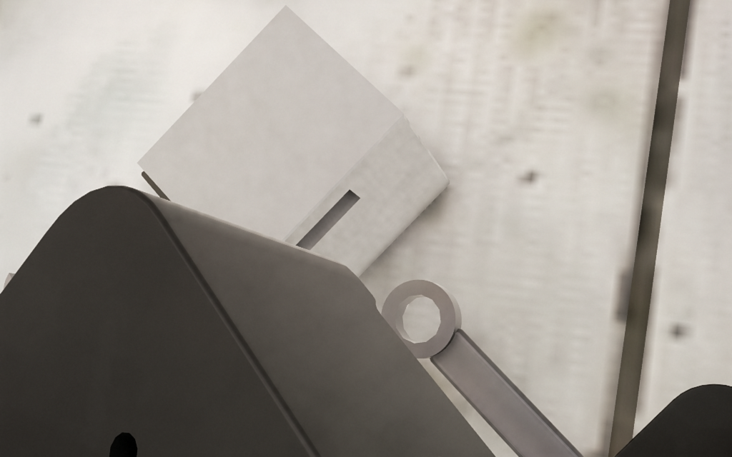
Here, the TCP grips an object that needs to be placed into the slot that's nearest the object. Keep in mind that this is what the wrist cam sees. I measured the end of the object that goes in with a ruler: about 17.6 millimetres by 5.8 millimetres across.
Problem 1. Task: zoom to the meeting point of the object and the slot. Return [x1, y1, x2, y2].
[200, 87, 570, 457]
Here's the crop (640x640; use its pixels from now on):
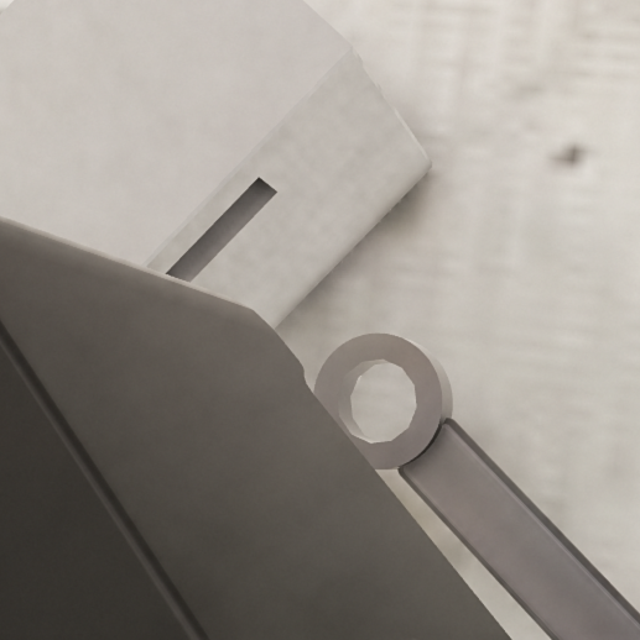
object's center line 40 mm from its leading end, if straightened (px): [556, 578]
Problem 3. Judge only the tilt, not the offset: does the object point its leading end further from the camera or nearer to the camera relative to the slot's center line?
further
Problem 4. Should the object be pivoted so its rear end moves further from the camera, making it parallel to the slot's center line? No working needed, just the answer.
yes
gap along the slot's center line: 26.7 mm
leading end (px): [338, 355]
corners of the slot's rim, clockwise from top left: [258, 176], [277, 191], [175, 297], [151, 288]
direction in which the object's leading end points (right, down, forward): [-0.66, -0.67, 0.35]
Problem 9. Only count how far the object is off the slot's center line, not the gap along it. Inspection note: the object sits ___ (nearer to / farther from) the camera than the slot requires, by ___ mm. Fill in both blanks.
Nearer to, 7.2 mm
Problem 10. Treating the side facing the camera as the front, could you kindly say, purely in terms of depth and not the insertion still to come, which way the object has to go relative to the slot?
Toward the back
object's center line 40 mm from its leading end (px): [555, 579]
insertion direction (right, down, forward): [-0.67, -0.68, 0.30]
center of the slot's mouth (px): [215, 238]
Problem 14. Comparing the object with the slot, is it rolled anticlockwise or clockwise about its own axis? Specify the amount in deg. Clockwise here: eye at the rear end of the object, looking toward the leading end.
anticlockwise, 5 degrees
